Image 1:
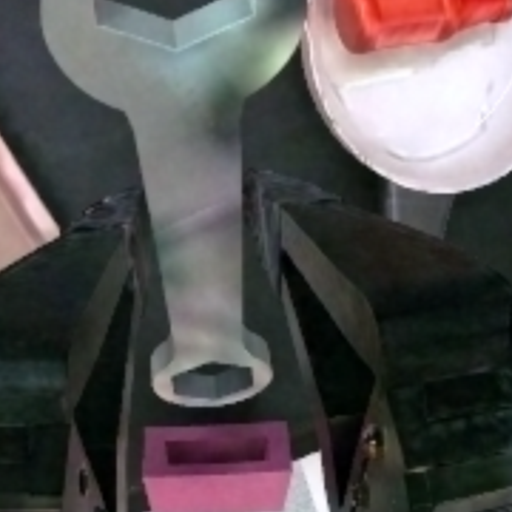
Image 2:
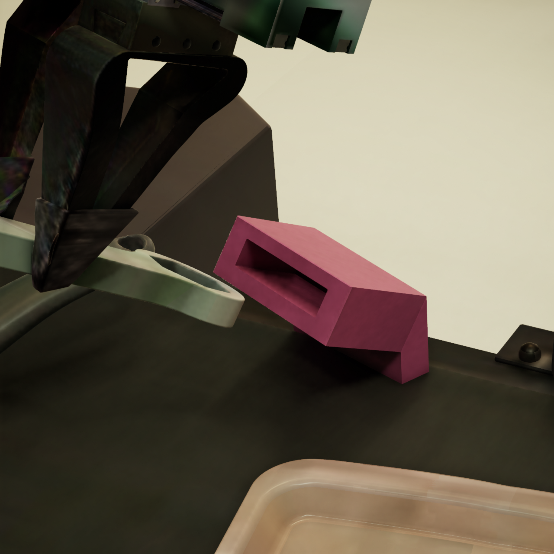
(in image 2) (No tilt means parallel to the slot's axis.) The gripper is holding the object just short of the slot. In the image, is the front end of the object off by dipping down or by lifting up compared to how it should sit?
down
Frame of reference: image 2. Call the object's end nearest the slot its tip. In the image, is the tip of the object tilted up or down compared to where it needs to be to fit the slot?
down
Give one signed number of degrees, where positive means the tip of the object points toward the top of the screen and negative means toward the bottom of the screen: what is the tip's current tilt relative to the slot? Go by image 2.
-5
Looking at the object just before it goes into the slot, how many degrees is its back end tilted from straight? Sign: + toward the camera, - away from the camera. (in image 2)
+4°
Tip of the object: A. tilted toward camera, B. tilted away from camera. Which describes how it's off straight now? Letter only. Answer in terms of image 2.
B
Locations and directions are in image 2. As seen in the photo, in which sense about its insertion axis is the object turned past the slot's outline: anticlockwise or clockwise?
anticlockwise
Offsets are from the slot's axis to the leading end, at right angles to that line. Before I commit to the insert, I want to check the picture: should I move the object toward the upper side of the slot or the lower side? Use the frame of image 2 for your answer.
Move it toward the upper side in the picture.
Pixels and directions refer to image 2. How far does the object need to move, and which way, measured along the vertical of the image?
8 mm toward the top
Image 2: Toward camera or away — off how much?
3 mm away from the camera.
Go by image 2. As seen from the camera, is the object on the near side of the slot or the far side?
far
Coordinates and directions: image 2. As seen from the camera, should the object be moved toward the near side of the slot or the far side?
near
